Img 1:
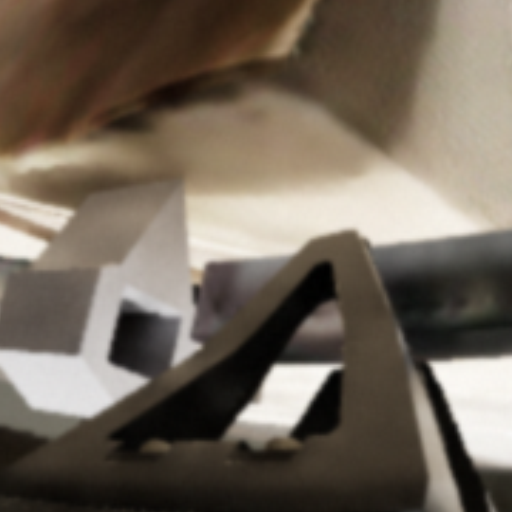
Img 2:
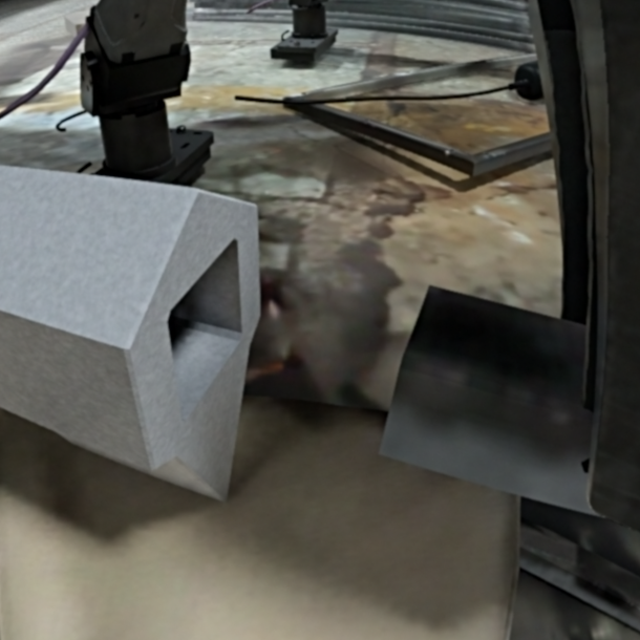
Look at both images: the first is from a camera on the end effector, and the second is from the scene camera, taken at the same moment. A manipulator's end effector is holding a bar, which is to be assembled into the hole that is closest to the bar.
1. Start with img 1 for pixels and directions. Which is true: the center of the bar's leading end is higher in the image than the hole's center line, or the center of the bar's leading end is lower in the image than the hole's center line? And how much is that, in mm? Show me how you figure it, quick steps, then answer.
Leading end at x=224, y=314, hole at x=146, y=336
Gap along the axis ≈ 30.5 mm
Pushed straight in, it lands at x=135, y=316
Its miss has a component of 20.5 px up in the image
Scale that way ≈ 3.74 px/mm
Offset = 20.5 / 3.74 = 5.5 mm
Answer: 5.5 mm higher
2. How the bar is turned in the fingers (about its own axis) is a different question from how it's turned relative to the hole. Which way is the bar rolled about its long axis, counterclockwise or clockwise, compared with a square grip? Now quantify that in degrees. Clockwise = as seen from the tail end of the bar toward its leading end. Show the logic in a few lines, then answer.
Across its leading end, its midline runs from x=217, y=353 to x=232, y=276
Square in the fingers, that would run from x=208, y=346 to x=239, y=284
So it's rolled about 21° counterclockwise
Answer: 21° counterclockwise
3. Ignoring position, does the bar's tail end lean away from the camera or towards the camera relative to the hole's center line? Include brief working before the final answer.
Leading end at x=224, y=314
50 mm back along its center line: x=424, y=303
If it were straight, that would be at x=418, y=304
The difference has a component of 5.9 px away from the camera
At about 2.09 px/mm, that's 5.9 / 2.09 = 2.8 mm
Its tail end leans asin(2.8 / 50) = 3° that way, so its leading end points towards the camera
Answer: Away
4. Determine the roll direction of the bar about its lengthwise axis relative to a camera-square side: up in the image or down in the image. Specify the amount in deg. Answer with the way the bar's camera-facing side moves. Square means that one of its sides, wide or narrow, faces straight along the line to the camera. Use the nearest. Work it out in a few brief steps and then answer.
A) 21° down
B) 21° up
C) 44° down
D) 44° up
Across its leading end, its midline runs from x=217, y=353 to x=232, y=276
Square to the camera, that would run from x=226, y=355 to x=223, y=273
So it's rolled about 21° up in the image
Answer: B
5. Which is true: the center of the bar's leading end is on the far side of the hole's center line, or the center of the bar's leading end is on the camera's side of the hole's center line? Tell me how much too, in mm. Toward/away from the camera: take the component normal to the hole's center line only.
4.3 mm to the camera's side
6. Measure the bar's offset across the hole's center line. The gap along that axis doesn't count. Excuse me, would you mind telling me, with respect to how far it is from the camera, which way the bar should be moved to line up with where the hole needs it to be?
Farther from the camera
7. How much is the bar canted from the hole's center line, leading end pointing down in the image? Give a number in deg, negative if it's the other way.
0
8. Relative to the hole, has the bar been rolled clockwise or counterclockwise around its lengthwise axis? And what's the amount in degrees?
1° clockwise
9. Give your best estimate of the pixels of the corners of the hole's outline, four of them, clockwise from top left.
x=125, y=283, x=183, y=312, x=167, y=386, x=106, y=362
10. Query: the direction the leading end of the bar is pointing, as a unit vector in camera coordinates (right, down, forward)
[-0.82, 0.19, 0.54]
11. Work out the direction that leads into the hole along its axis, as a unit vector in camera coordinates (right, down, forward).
[-0.79, 0.20, 0.58]
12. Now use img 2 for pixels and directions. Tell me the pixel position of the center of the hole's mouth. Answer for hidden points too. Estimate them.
x=210, y=328
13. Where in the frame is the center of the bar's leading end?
x=406, y=368
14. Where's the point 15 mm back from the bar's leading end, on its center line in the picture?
x=497, y=394
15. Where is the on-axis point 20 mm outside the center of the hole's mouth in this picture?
x=333, y=358
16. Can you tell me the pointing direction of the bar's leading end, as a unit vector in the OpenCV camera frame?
[-0.88, -0.24, 0.41]
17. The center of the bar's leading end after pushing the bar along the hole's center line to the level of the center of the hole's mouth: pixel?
x=227, y=326
